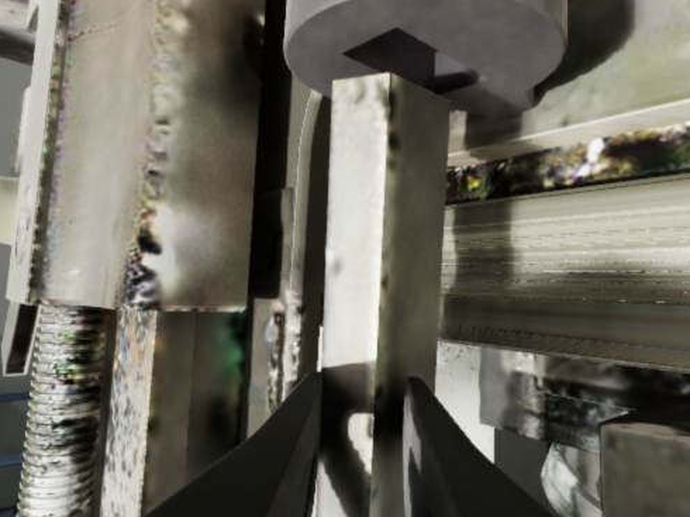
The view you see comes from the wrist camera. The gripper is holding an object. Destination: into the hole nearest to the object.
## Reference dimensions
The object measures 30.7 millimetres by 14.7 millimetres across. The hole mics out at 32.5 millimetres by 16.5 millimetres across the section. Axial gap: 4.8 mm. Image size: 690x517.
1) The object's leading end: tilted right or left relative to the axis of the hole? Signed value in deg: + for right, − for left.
0
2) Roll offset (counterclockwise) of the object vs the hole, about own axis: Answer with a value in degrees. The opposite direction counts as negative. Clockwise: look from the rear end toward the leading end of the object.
-14
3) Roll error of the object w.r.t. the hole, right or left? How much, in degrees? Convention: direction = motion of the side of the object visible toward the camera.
14 degrees right
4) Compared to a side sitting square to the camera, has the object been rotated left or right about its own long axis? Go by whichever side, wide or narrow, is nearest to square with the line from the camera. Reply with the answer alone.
left
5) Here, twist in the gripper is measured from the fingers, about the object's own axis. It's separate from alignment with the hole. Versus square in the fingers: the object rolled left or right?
left
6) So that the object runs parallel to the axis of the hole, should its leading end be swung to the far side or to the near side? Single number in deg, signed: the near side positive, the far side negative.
-9
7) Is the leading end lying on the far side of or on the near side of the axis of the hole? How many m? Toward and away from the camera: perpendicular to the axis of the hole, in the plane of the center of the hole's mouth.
0.002 m to the far side
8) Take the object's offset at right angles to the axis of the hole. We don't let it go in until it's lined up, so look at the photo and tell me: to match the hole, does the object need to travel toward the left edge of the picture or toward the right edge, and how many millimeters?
Toward the right edge, 5 mm
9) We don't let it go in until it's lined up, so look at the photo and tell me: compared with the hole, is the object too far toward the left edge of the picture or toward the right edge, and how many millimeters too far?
Toward the left edge, 5 mm
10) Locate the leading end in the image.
(395, 90)
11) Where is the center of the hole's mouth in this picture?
(418, 67)
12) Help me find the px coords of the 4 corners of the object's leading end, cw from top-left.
(331, 79), (390, 71), (451, 100), (400, 105)
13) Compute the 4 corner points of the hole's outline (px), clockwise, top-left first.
(340, 53), (396, 27), (489, 79), (433, 96)
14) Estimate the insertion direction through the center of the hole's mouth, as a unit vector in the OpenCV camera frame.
[0.06, -0.99, 0.09]
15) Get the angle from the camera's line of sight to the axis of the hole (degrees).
65
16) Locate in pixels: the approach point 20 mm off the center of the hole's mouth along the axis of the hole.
(414, 152)
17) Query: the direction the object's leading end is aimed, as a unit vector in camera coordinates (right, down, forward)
[0.04, -1.00, -0.07]
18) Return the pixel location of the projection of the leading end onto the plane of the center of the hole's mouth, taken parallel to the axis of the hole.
(396, 71)
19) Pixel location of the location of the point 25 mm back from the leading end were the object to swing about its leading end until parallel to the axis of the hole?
(390, 196)
